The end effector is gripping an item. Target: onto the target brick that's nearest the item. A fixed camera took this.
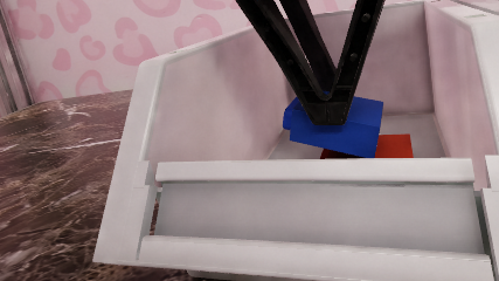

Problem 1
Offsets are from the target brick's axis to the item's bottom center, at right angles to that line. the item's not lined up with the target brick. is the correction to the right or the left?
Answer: to the right
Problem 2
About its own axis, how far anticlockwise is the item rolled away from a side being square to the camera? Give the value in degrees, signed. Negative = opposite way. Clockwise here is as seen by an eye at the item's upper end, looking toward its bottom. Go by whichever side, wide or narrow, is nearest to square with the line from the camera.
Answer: -6.1
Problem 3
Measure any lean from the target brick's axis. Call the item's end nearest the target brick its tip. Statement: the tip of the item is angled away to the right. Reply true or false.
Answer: false
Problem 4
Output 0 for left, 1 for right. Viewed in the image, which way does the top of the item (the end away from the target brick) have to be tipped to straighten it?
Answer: 0
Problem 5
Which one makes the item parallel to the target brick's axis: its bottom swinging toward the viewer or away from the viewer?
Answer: Toward
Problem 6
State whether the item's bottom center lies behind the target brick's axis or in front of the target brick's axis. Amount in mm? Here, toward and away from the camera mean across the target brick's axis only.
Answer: 3.7 mm behind
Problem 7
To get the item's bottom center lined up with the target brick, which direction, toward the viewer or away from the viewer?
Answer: Toward
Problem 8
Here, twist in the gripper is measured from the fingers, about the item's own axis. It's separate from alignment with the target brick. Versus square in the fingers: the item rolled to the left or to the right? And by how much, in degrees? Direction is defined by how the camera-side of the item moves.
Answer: 1.9° left
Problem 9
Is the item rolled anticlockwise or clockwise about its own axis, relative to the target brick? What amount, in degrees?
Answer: 1.9° clockwise
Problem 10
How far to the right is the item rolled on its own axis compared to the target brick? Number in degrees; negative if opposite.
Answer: -1.9
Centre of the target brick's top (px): (369, 148)
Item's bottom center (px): (336, 135)
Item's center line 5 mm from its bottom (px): (337, 125)
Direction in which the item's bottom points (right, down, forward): [-0.09, 0.95, 0.31]
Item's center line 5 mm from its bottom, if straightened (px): (335, 125)
